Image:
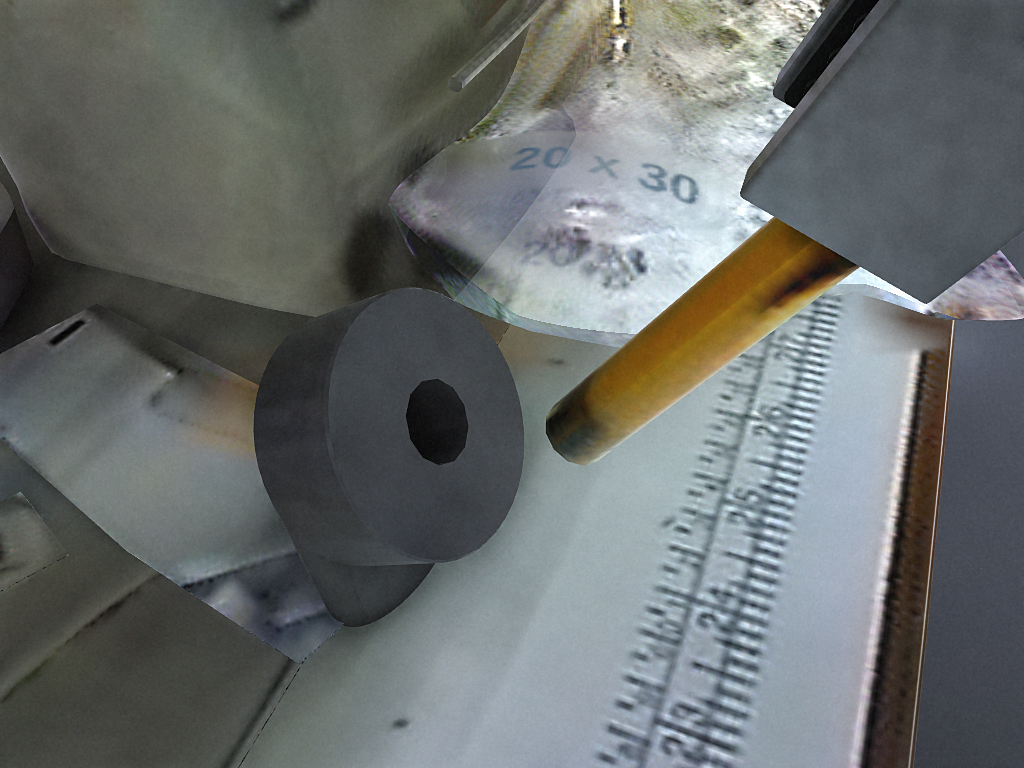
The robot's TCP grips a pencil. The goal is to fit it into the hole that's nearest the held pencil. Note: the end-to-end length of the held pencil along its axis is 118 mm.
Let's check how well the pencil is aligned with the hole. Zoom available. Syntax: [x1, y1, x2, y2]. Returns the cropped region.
[210, 130, 820, 740]
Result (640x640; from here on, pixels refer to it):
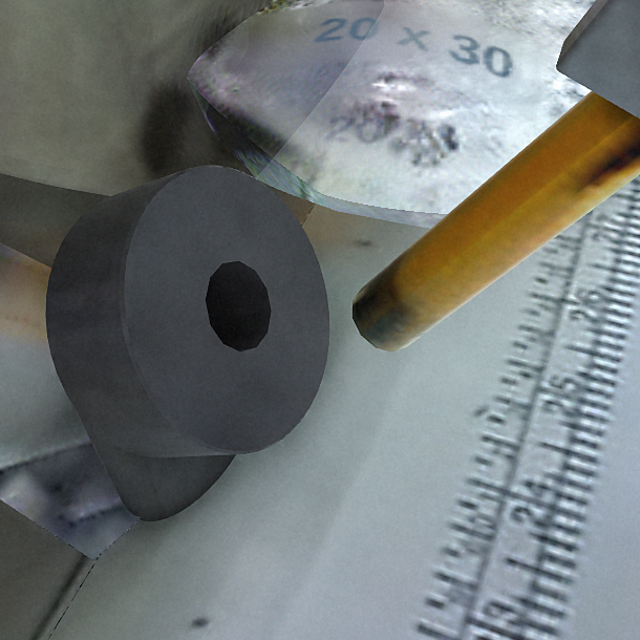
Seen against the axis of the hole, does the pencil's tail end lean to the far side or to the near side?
near side
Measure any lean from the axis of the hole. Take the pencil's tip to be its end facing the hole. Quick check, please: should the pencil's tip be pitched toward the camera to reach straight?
Yes
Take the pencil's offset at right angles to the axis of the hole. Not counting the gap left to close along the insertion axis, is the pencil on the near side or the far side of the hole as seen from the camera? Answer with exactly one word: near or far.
far
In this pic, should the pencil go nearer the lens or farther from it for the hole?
Nearer
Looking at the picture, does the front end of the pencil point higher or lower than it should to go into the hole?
lower
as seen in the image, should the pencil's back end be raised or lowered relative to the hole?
it should be lowered.
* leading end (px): (380, 320)
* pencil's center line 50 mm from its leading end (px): (600, 144)
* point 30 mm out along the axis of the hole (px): (381, 277)
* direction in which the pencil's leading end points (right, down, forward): [-0.45, 0.45, 0.77]
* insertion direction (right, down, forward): [-0.76, 0.17, 0.62]
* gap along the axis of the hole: 23.8 mm
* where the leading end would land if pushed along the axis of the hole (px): (270, 338)
